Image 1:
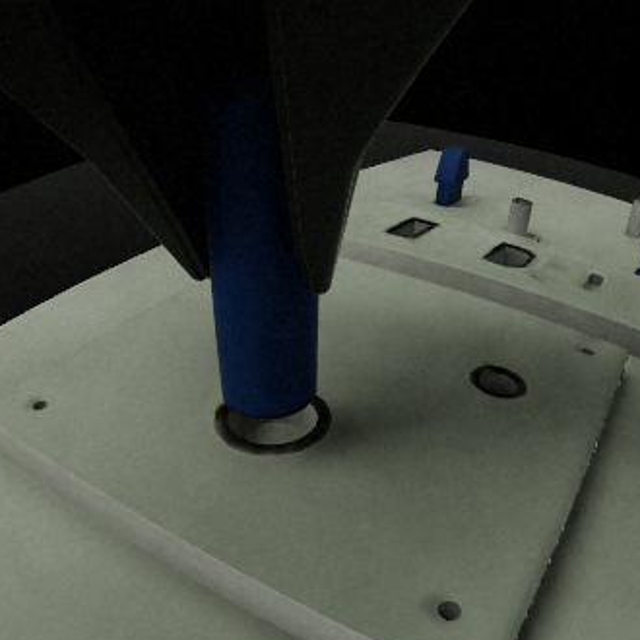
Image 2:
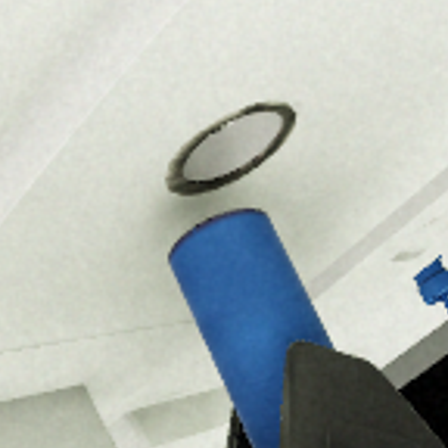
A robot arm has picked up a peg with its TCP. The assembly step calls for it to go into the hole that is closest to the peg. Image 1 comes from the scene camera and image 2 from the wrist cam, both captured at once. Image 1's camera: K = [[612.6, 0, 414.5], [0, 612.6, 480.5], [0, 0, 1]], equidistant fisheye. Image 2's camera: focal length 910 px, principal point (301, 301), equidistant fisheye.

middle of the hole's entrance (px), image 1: (272, 415)
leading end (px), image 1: (269, 390)
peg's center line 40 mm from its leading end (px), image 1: (264, 151)
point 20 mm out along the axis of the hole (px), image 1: (271, 321)
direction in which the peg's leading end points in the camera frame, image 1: [-0.12, 0.67, 0.73]
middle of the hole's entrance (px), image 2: (233, 149)
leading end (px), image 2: (217, 237)
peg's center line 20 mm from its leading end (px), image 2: (276, 361)
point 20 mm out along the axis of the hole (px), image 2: (301, 257)
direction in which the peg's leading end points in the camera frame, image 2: [-0.43, -0.85, 0.30]
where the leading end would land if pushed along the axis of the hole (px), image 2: (178, 170)
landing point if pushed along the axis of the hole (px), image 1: (271, 447)
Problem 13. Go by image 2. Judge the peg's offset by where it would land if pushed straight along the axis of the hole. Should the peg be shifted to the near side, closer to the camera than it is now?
No
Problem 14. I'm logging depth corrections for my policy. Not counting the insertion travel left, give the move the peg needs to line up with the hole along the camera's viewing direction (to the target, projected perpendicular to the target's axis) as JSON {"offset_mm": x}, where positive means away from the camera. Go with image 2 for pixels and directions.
{"offset_mm": 3.8}
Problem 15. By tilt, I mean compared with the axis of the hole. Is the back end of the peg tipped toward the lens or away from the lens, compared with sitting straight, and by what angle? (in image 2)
Toward the lens, 3°
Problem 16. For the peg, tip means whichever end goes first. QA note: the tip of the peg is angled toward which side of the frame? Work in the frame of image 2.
Right
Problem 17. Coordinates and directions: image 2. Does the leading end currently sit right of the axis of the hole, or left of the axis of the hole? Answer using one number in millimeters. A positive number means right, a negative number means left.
-8.7
